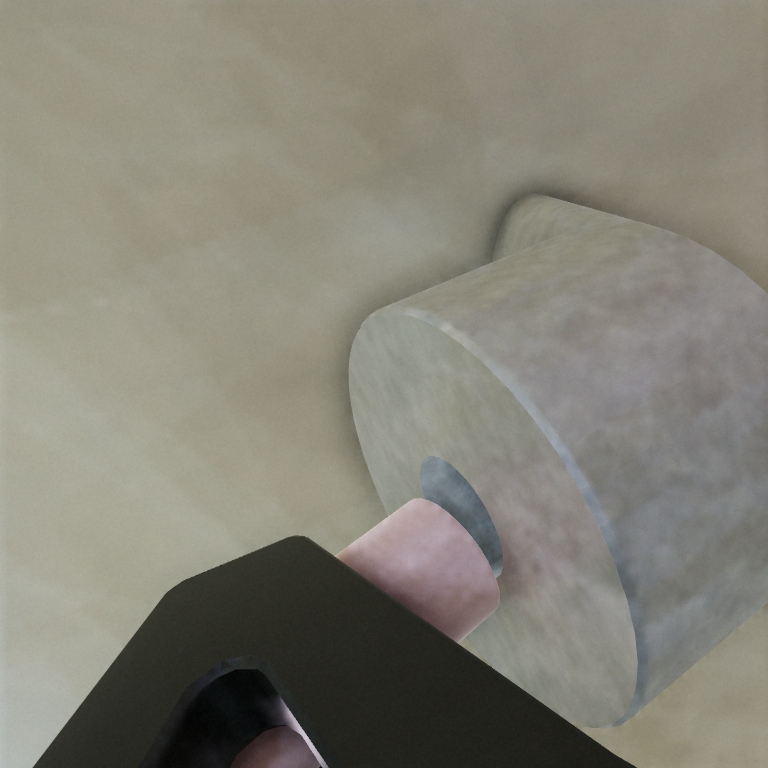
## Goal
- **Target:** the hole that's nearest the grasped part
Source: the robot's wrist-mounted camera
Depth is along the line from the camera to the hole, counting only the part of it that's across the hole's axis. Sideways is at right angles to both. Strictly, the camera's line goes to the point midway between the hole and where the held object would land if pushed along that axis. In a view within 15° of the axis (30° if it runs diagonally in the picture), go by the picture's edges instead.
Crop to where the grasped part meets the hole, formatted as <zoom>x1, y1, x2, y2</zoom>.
<zoom>330, 440, 590, 700</zoom>
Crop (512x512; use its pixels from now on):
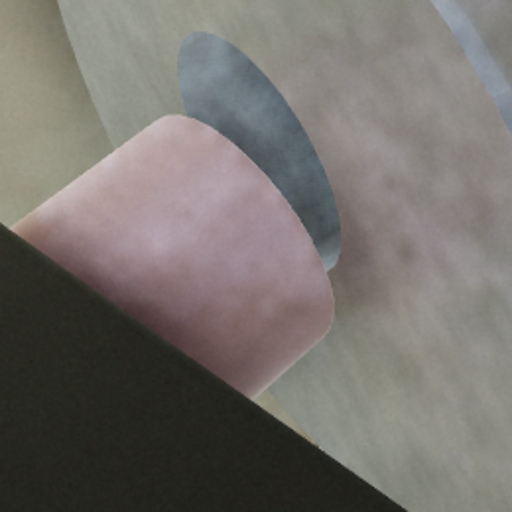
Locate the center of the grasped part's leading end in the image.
(244, 219)
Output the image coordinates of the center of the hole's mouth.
(253, 151)
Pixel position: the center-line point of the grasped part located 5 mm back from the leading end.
(170, 279)
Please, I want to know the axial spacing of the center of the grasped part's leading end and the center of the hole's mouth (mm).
2.5 mm
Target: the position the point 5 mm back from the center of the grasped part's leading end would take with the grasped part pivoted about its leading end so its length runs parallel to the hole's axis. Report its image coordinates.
(163, 269)
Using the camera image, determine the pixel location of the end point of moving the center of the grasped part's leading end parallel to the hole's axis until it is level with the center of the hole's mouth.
(283, 196)
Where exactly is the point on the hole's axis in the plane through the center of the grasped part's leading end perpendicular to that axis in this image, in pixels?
(215, 174)
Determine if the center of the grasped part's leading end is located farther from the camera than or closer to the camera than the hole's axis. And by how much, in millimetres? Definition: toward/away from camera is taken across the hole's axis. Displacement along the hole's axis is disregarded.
closer, 0.4 mm
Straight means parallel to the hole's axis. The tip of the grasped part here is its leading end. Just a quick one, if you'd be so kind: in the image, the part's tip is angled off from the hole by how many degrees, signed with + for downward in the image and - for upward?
-7°
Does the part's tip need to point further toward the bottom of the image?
Yes
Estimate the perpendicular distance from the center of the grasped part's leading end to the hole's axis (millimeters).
2.7 mm
